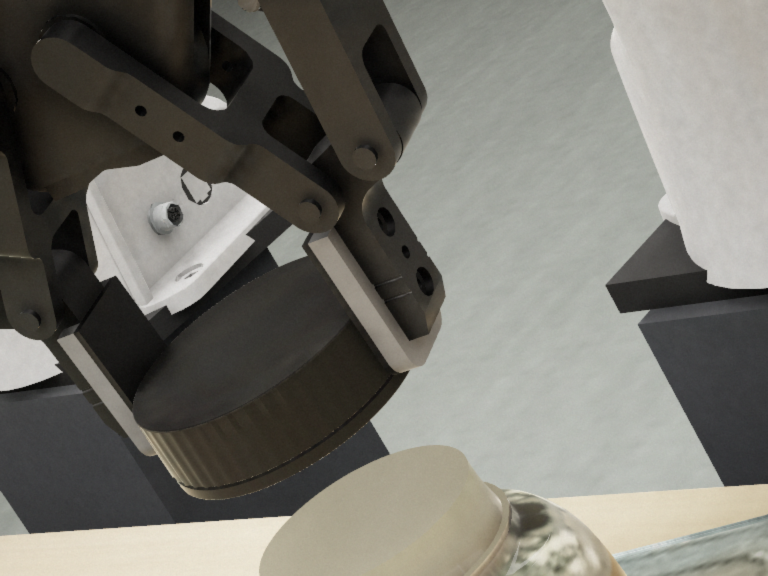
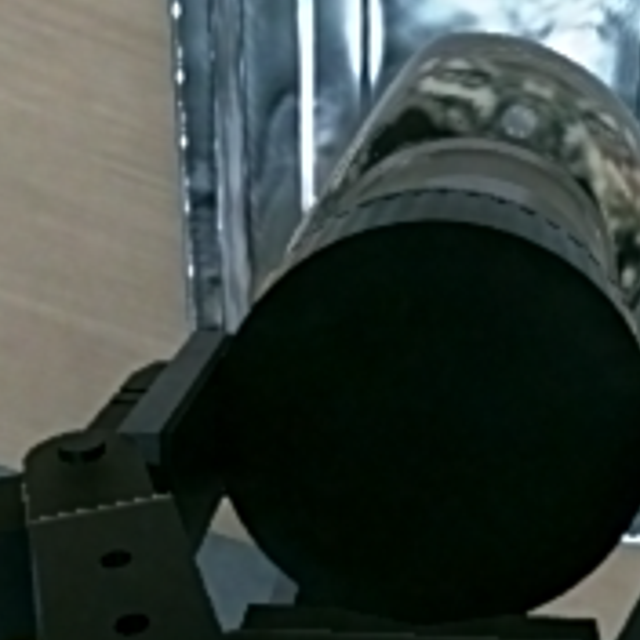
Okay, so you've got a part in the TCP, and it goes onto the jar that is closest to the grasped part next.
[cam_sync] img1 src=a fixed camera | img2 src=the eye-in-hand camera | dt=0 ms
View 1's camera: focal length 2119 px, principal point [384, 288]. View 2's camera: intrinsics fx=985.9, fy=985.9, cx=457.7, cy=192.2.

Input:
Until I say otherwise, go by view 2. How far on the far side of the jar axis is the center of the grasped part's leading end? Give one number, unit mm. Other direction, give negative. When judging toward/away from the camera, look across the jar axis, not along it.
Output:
-3.3
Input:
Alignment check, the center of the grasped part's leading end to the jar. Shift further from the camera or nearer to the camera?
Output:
further
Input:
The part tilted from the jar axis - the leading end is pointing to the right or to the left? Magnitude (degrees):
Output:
0.6 degrees left
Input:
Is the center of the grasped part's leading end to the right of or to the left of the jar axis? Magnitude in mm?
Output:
3.3 mm left
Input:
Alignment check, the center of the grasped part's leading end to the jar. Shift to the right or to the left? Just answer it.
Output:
right
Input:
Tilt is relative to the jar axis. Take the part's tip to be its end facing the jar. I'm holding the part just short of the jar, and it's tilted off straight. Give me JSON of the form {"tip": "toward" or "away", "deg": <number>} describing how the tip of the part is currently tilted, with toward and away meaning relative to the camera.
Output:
{"tip": "away", "deg": 4.8}
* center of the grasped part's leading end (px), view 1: [297, 404]
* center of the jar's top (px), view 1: [362, 517]
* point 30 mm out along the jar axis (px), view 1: [299, 412]
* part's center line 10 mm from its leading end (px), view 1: [273, 370]
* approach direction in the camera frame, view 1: [0.48, 0.82, 0.31]
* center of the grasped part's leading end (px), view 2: [440, 380]
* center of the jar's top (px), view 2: [463, 312]
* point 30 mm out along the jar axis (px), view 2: [460, 389]
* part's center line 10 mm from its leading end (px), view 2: [438, 408]
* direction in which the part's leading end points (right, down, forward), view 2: [0.01, -0.22, 0.97]
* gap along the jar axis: 33.6 mm
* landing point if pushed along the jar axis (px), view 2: [447, 295]
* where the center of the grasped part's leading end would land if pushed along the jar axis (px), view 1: [369, 522]
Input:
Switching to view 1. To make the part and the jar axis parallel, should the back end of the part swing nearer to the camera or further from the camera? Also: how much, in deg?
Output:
3.5 degrees further
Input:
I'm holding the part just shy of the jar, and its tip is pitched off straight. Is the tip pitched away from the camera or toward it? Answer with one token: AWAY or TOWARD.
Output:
AWAY
